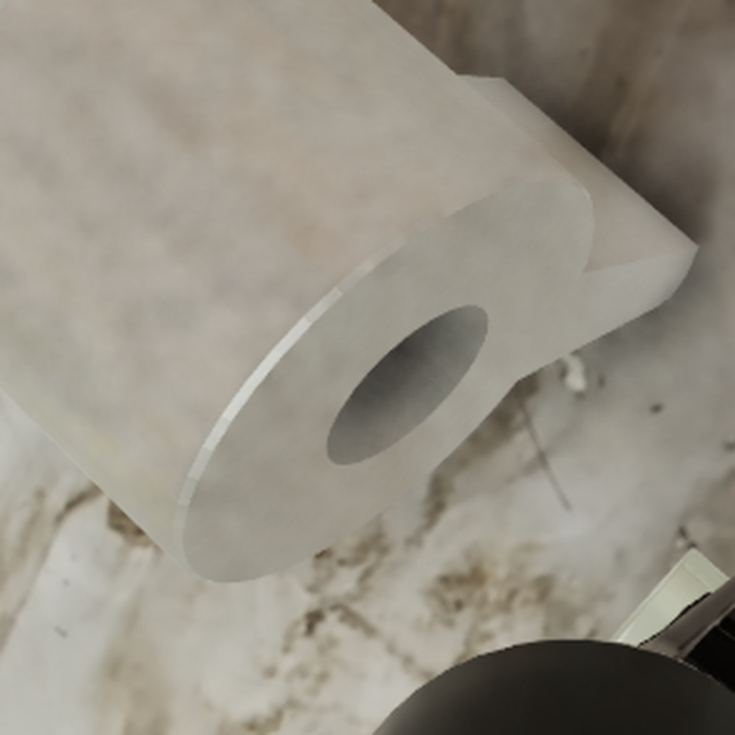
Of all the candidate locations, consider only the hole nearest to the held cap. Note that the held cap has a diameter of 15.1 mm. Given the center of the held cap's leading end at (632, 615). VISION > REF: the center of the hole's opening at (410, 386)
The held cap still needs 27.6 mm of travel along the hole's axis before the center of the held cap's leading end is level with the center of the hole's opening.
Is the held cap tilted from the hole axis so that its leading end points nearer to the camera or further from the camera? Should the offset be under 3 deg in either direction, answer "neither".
Nearer
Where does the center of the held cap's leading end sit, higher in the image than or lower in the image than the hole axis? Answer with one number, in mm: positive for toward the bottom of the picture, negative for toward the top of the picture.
1.5
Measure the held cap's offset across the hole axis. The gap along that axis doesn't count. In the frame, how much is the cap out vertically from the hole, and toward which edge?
1.5 mm, toward the bottom edge
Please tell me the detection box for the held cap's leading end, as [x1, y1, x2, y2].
[570, 547, 693, 686]
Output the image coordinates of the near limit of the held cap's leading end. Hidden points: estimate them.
(634, 617)
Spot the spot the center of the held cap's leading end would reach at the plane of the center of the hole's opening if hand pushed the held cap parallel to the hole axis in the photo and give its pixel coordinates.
(398, 399)
